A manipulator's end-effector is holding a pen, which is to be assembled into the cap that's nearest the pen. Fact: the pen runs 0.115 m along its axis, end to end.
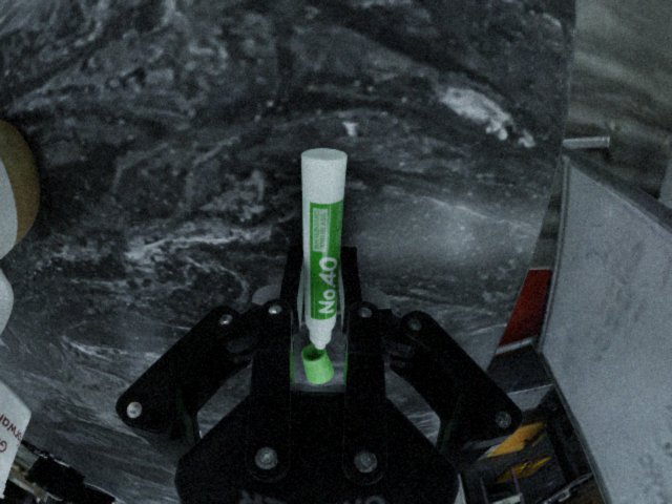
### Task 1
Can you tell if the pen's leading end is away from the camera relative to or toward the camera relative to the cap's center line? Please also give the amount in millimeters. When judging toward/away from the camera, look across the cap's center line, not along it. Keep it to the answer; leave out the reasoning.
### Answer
toward, 9.5 mm
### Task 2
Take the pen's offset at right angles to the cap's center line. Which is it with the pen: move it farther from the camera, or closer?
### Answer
Move it farther from the camera, 9.5 mm.
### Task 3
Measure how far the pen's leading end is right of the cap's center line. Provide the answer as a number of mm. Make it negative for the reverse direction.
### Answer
3.8
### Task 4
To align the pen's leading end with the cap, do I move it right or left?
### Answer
left
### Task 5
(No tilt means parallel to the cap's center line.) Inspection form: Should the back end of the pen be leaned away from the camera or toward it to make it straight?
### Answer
The back end should be leaned 4° away from the camera.
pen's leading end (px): (320, 352)
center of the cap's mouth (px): (313, 351)
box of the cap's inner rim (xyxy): [303, 344, 323, 359]
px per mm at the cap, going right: 1.6
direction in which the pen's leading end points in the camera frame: [-0.04, 0.85, 0.53]
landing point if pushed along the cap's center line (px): (322, 361)
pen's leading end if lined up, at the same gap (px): (310, 343)
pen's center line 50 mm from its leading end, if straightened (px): (301, 286)
